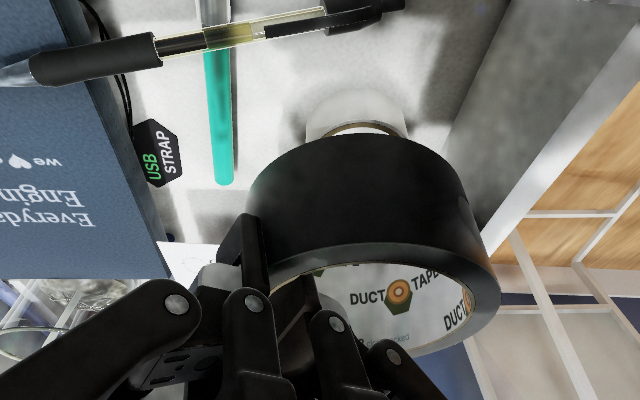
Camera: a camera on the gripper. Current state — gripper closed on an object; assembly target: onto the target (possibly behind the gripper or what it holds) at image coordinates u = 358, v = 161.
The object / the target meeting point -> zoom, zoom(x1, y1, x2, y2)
zoom(160, 40, 520, 400)
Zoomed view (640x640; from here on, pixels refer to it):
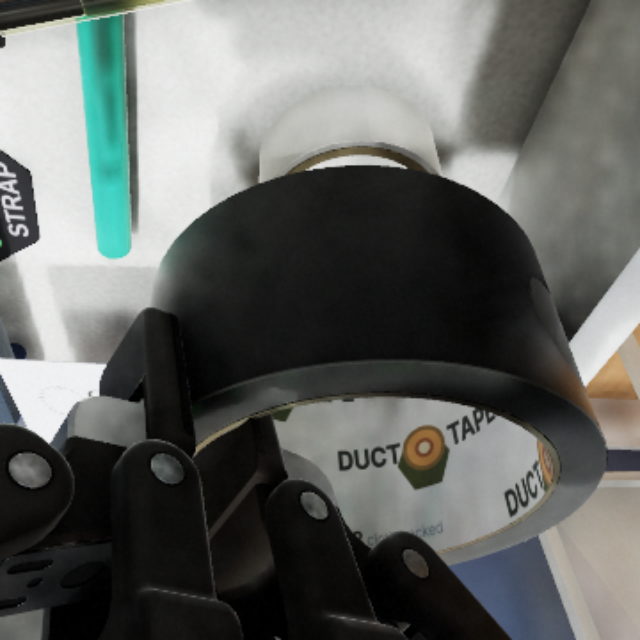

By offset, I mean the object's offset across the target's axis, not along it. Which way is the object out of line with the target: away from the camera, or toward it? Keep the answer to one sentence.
It is out of line away from the camera.

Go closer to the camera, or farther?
Closer.

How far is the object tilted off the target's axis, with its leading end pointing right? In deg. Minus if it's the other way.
0

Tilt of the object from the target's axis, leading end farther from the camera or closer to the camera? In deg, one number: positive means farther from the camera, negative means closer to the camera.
2

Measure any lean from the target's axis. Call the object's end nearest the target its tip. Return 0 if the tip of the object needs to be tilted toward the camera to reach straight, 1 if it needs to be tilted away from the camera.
0

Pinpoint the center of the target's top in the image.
(352, 216)

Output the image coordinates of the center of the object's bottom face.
(343, 313)

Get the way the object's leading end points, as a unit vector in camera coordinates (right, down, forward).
[-0.01, -0.76, 0.65]

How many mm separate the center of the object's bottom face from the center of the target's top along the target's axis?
20.1 mm

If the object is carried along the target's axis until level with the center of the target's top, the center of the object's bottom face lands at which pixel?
(338, 254)

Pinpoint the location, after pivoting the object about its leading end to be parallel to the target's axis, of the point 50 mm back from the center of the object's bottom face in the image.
(360, 505)

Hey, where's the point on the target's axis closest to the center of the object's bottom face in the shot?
(359, 276)

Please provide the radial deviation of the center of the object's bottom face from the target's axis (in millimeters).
14.9 mm
